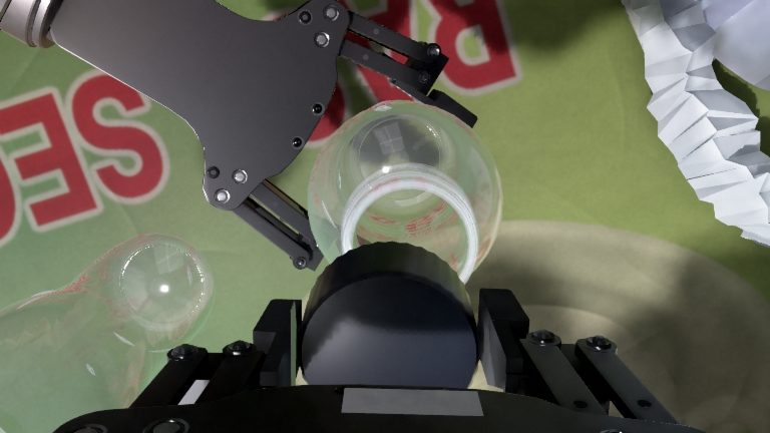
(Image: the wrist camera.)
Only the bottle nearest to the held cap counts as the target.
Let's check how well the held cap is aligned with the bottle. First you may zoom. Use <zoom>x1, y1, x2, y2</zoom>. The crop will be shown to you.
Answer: <zoom>240, 33, 640, 433</zoom>
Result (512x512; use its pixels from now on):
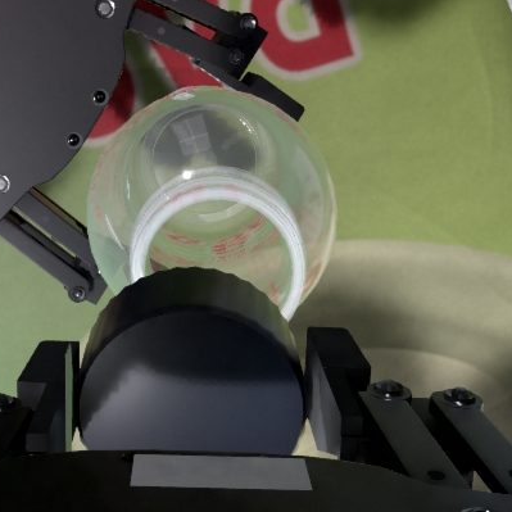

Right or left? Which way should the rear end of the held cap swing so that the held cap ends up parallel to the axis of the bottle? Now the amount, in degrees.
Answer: right, 1°

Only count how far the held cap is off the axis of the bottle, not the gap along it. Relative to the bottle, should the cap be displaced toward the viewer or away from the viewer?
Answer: Toward the viewer
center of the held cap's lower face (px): [191, 365]
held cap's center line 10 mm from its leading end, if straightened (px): [191, 384]
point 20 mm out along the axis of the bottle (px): [223, 301]
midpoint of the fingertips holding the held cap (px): [192, 374]
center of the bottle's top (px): [219, 274]
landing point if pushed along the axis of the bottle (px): [190, 358]
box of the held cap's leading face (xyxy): [85, 266, 297, 456]

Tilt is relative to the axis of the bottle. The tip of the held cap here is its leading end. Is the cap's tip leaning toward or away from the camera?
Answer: It's leaning toward the camera.

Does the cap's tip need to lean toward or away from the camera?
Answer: It needs to lean away from the camera.
